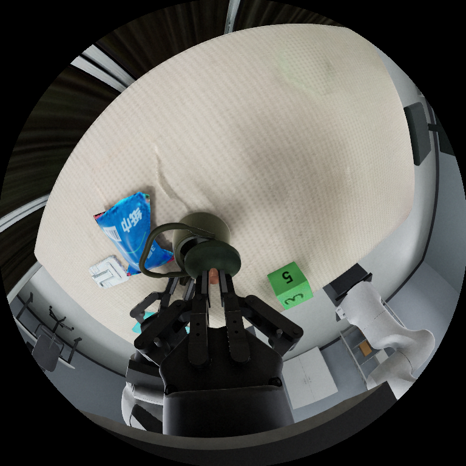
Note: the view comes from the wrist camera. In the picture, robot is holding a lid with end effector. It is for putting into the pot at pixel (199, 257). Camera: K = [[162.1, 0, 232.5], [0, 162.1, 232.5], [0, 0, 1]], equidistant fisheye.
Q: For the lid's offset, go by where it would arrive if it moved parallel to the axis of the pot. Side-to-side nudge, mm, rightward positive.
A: -16.3 mm
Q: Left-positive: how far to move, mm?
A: 16.3 mm
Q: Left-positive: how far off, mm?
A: -16.3 mm
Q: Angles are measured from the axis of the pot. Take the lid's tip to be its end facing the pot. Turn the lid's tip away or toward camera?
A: away
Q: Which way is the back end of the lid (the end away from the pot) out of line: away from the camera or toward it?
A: Away from the camera
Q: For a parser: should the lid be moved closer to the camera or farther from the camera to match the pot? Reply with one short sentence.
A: It should be moved farther from the camera.
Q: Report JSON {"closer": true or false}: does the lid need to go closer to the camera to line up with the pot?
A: {"closer": false}
